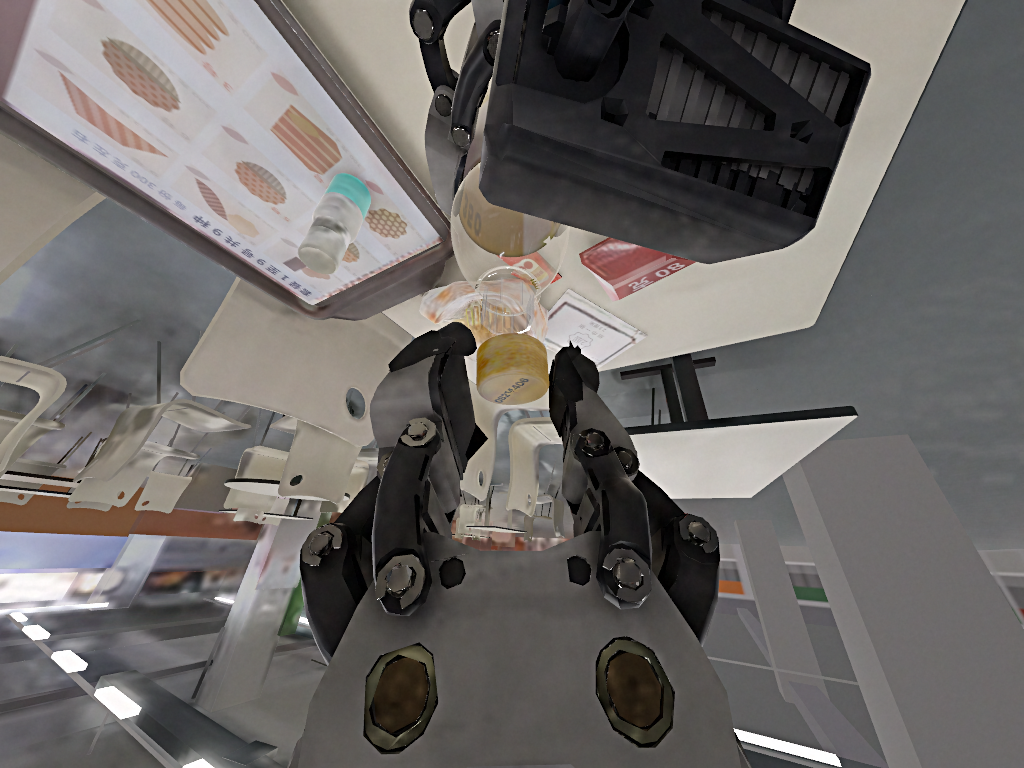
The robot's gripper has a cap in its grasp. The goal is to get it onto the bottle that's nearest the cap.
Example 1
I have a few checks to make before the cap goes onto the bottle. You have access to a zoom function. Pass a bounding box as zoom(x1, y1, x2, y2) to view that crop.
zoom(390, 250, 550, 410)
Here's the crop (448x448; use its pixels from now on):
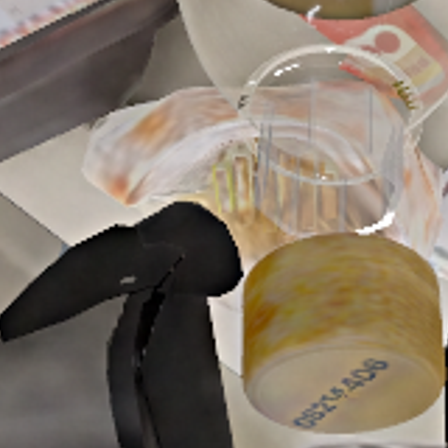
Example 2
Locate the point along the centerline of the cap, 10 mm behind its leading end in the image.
[342, 350]
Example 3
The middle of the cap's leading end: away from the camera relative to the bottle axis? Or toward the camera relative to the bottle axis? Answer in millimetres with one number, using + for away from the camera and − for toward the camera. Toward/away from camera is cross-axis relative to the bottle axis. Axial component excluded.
3
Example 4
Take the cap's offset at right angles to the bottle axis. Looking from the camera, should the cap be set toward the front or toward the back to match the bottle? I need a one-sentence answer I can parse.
It should be set toward the front.
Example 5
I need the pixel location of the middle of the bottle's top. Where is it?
[327, 196]
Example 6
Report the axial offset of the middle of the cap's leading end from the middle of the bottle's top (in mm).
16
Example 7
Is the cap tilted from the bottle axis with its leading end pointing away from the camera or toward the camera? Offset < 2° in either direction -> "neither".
neither
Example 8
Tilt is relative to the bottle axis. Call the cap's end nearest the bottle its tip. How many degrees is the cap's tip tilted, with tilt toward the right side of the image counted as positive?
-3°
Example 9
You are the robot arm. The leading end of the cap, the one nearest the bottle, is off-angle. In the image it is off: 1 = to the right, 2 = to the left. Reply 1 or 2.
2
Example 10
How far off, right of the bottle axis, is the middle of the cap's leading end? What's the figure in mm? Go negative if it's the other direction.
3
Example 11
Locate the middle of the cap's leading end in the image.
[340, 292]
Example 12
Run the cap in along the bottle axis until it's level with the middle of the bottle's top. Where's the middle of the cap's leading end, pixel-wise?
[344, 208]
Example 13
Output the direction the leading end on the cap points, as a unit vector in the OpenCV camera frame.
[-0.03, -0.87, 0.49]
